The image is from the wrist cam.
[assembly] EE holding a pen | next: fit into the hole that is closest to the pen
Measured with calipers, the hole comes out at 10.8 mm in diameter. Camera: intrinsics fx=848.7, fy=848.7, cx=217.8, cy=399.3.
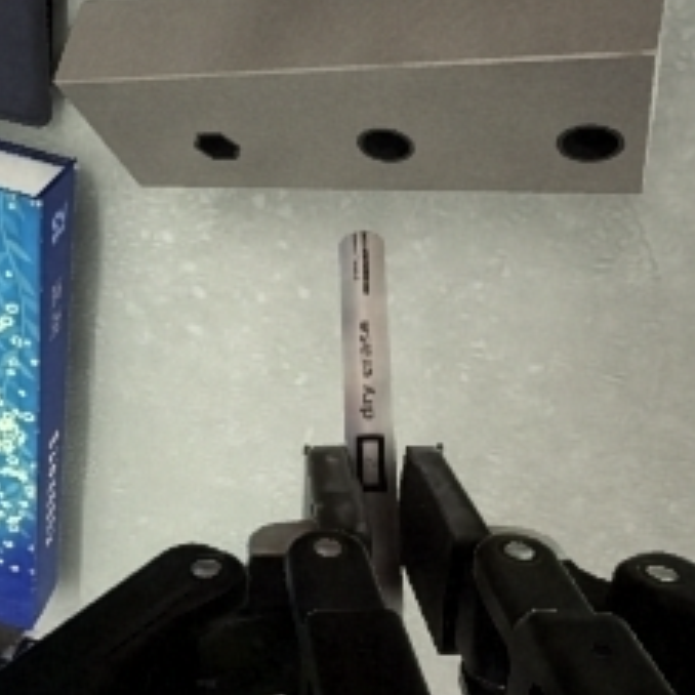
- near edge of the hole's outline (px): [388, 132]
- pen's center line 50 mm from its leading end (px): [370, 454]
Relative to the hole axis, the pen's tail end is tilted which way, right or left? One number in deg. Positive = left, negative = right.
-13
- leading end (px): [361, 241]
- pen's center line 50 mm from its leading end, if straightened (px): [311, 453]
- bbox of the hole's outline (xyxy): [362, 131, 408, 159]
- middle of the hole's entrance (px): [385, 145]
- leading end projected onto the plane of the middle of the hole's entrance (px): [383, 149]
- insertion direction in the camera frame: [0.25, -0.94, 0.25]
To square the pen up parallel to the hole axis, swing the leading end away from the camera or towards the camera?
towards
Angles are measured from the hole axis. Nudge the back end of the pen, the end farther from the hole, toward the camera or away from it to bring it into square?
Away from it
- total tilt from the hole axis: 15°
